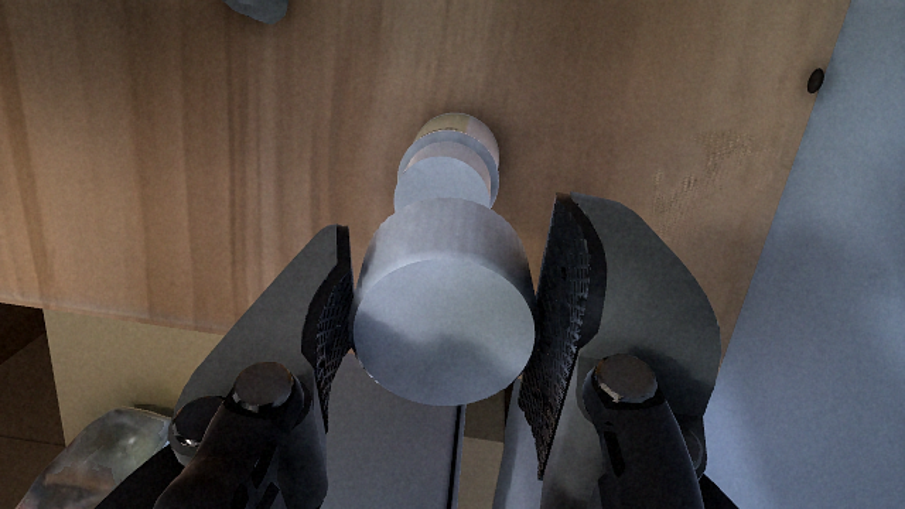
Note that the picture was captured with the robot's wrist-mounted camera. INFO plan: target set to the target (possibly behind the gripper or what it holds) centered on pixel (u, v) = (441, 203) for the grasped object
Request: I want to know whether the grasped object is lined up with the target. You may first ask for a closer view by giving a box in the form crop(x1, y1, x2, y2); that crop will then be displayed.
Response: crop(300, 0, 700, 400)
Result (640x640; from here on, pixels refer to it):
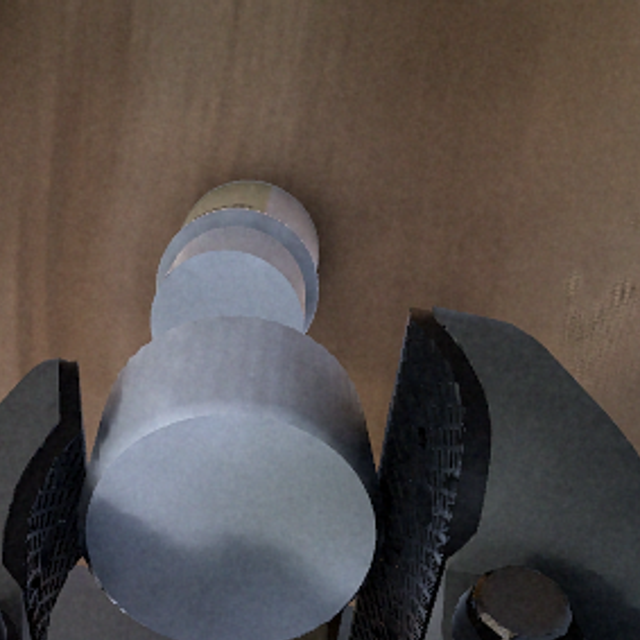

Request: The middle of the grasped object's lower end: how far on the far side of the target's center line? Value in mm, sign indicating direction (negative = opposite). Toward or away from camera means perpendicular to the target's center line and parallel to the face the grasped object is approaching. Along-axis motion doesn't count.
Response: -8

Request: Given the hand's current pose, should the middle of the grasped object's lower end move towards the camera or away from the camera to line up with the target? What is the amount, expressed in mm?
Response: Away, 8 mm

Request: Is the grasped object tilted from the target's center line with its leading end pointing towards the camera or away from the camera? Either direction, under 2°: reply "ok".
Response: Towards

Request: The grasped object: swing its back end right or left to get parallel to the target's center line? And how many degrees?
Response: Left, 5.2°

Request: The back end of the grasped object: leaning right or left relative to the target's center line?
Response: Right

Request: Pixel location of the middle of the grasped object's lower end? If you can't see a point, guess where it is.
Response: [233, 436]

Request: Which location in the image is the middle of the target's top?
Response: [226, 325]

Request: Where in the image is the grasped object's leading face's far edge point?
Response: [205, 539]

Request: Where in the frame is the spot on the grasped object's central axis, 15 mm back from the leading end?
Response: [232, 496]

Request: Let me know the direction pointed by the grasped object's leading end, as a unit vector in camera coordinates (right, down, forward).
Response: [0.01, -0.48, 0.88]

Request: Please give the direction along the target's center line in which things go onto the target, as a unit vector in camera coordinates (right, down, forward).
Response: [0.07, -0.39, 0.92]
